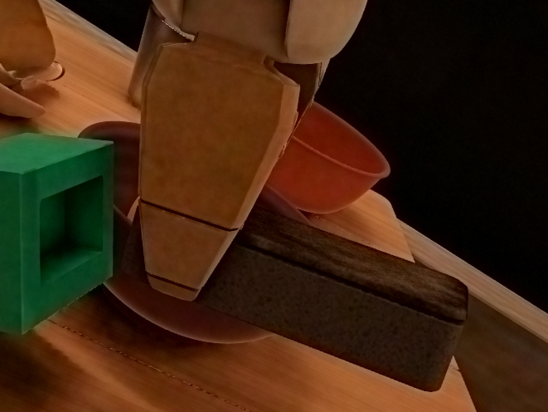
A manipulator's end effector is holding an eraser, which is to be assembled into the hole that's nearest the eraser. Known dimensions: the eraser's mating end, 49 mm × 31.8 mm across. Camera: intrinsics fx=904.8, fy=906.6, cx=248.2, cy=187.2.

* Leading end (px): (147, 221)
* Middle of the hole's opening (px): (73, 228)
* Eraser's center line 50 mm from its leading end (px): (263, 265)
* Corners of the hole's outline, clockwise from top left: (39, 200), (103, 174), (102, 251), (40, 287)
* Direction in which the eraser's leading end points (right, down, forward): [-0.93, -0.33, 0.18]

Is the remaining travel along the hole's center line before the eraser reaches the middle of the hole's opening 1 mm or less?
No
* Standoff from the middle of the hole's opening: 24.7 mm
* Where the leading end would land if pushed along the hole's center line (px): (91, 214)
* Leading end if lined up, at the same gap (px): (131, 235)
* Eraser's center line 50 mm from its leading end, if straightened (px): (267, 236)

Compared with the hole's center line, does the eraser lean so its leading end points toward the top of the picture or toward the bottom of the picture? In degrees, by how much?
Up, 13 degrees

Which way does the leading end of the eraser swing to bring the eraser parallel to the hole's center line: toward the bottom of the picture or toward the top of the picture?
Down

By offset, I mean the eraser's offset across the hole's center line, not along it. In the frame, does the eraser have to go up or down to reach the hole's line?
It has to go down in the frame.

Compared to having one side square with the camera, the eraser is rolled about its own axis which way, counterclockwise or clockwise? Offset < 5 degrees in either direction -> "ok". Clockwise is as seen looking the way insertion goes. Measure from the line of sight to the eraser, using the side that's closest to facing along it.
Counterclockwise

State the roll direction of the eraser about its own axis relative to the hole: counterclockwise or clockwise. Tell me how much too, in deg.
Clockwise, 4 degrees

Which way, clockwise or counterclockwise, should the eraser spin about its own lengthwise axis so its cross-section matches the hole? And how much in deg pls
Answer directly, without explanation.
Counterclockwise, 4 degrees

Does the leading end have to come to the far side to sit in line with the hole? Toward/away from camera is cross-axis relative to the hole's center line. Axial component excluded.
No

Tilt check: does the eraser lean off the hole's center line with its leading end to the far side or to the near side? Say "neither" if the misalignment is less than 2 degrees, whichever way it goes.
Near side

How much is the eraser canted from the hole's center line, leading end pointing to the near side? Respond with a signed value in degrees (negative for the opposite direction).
7

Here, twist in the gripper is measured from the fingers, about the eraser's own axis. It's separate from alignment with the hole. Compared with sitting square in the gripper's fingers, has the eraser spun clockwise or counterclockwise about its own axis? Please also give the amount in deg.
Clockwise, 16 degrees
